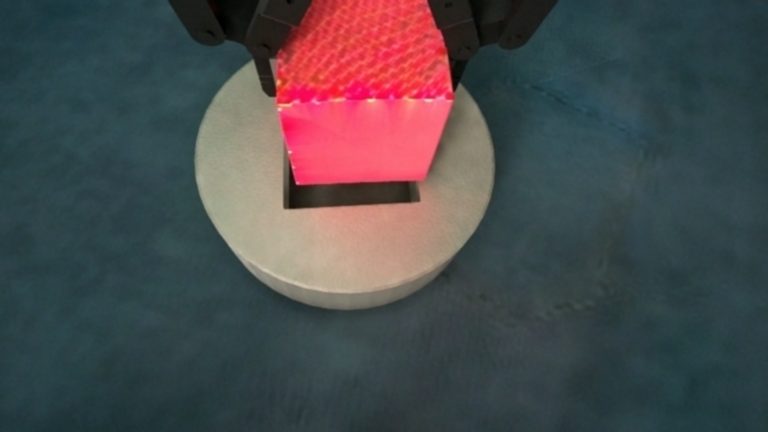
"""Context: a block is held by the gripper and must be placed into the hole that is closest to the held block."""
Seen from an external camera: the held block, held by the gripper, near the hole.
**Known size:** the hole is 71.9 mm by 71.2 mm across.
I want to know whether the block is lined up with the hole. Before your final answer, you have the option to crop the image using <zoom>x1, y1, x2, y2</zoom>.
<zoom>170, 40, 490, 360</zoom>
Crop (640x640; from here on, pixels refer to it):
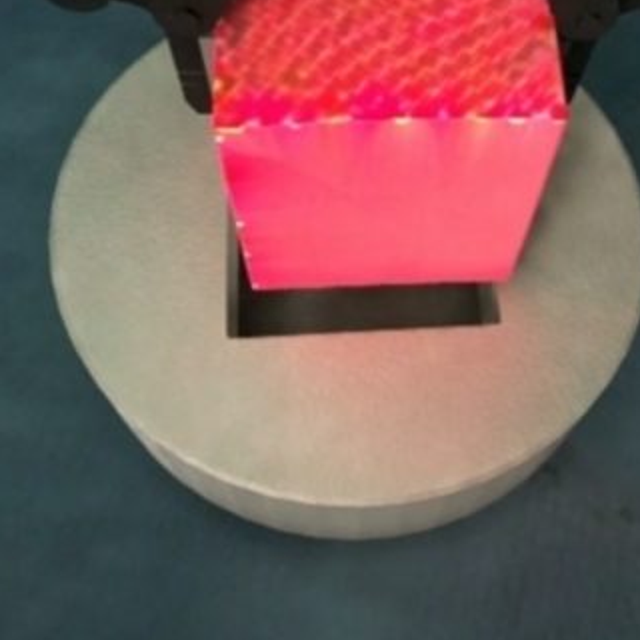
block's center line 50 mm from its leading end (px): (384, 48)
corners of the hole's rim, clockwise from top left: (225, 106), (473, 102), (504, 324), (226, 338)
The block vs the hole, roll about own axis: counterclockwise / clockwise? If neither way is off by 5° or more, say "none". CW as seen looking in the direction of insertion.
none
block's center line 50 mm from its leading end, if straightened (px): (384, 43)
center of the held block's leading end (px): (376, 173)
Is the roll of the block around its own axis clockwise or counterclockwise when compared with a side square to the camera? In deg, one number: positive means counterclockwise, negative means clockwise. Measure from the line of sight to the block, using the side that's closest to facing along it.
7
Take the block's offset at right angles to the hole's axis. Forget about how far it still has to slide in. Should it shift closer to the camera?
Yes
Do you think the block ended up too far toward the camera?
No
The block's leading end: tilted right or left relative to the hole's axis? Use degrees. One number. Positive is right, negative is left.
0
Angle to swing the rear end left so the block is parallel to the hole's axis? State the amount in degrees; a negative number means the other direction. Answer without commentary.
0
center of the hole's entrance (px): (359, 211)
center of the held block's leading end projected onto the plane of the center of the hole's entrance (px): (376, 176)
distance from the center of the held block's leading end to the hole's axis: 12.5 mm
